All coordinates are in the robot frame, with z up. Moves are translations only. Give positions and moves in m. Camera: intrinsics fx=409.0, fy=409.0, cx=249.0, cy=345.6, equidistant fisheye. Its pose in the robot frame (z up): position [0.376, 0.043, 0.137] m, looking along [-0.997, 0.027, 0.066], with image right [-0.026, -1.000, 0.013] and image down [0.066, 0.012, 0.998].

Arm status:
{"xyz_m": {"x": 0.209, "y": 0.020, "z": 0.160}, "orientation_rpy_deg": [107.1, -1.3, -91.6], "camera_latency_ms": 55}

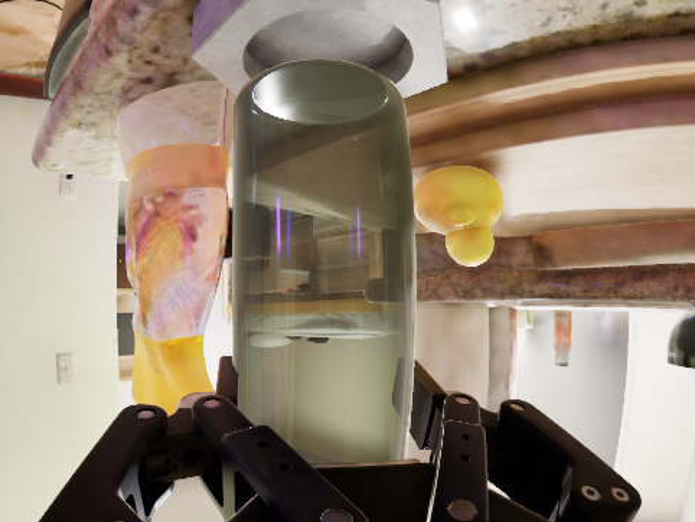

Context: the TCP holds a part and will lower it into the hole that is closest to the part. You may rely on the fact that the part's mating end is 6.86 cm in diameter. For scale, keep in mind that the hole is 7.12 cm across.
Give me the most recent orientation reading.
[107.1, -1.3, -91.6]
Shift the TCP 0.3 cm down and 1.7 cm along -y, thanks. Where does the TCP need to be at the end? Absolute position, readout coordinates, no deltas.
{"x": 0.209, "y": 0.003, "z": 0.157}
